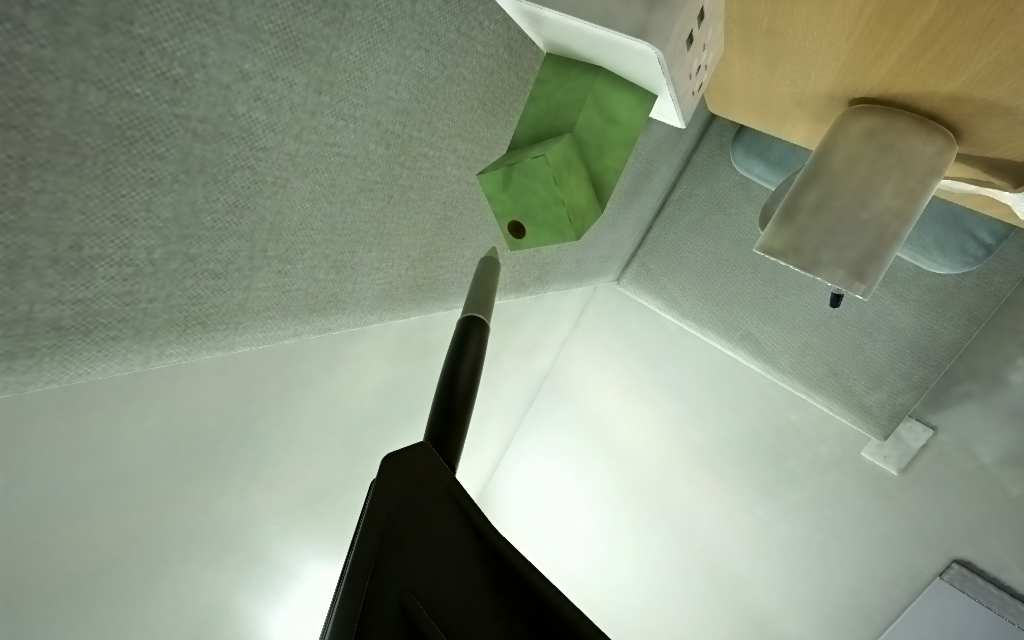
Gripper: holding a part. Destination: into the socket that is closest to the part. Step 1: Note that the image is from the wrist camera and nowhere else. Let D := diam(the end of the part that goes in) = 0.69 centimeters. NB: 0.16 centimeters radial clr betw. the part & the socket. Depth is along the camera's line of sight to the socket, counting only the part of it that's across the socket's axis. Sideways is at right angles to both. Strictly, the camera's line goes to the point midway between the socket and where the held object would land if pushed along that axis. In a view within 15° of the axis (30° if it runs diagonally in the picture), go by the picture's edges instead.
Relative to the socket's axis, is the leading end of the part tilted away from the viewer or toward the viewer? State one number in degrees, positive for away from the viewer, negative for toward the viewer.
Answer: +24

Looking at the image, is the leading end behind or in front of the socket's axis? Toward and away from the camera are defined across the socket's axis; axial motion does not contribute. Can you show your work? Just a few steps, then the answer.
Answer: Leading end at (494, 248), socket at (516, 229)
Gap along the axis ≈ 16.8 mm
Pushed straight in, it lands at (512, 231)
Its miss has a component of 4.1 px away from the viewer
Scale that way ≈ 1.53 px/mm
Offset = 4.1 / 1.53 = 2.7 mm
Answer: Behind
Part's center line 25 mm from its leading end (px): (487, 272)
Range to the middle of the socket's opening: 25.6 cm
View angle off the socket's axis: 43 degrees
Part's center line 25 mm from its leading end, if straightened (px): (463, 276)
